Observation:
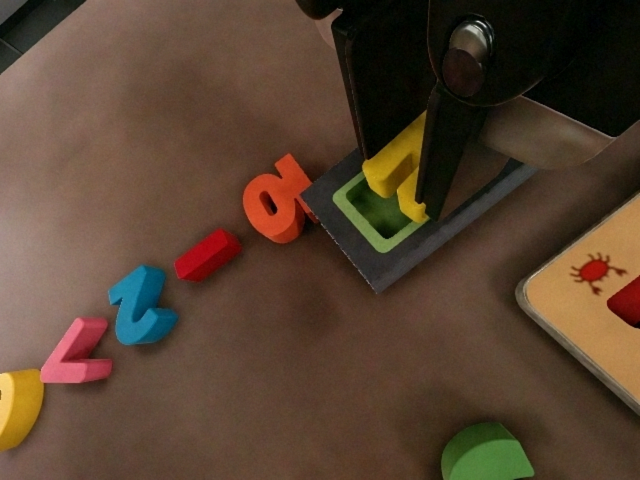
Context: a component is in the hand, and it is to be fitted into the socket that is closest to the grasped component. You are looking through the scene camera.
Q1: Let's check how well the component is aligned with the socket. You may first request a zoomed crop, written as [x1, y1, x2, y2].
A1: [270, 0, 600, 330]
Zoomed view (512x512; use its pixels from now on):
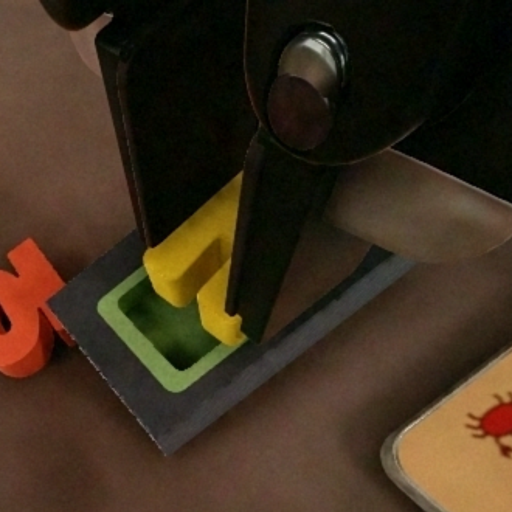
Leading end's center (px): (245, 259)
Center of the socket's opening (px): (205, 288)
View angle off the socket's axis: 31 degrees
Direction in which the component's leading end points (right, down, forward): [0.37, 0.25, 0.89]
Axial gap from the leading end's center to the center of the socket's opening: 4 mm
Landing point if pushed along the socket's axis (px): (243, 269)

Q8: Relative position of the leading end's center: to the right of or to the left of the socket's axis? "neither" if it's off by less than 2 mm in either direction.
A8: Right

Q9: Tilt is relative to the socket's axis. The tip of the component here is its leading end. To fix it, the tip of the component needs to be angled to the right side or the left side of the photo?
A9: It needs to be angled to the left side.

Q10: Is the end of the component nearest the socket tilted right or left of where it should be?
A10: right

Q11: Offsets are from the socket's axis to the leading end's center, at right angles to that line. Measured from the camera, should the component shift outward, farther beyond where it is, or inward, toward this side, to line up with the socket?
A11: Inward

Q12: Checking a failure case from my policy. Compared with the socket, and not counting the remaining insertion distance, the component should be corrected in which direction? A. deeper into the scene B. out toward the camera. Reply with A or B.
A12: B

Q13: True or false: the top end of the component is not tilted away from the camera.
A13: True

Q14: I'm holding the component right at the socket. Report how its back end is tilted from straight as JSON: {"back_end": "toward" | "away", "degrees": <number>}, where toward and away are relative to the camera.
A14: {"back_end": "toward", "degrees": 4}

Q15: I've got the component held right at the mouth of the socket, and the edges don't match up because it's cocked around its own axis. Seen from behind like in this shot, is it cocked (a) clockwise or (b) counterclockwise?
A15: b
